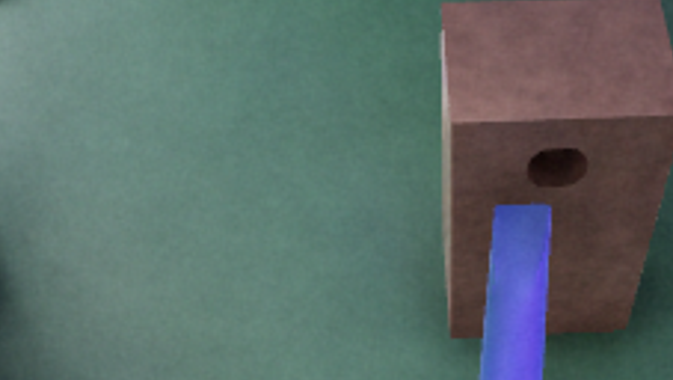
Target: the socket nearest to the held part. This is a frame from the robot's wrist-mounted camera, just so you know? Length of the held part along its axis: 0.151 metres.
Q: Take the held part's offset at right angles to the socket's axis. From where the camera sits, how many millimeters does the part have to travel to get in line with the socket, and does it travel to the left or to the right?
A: 5.8 mm, to the right
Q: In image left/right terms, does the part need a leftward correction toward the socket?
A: No
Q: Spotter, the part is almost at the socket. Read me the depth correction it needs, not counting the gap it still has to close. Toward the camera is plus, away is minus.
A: -1.0 mm
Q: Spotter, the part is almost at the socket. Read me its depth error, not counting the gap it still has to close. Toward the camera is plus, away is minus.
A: +1.0 mm
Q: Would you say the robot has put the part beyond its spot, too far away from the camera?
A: No
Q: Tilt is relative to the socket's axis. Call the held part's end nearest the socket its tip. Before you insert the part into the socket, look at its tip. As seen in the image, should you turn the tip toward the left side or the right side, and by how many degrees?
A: The left side, 8 degrees
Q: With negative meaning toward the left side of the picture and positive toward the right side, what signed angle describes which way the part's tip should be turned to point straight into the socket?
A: -8°
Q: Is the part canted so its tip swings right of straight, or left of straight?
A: Right
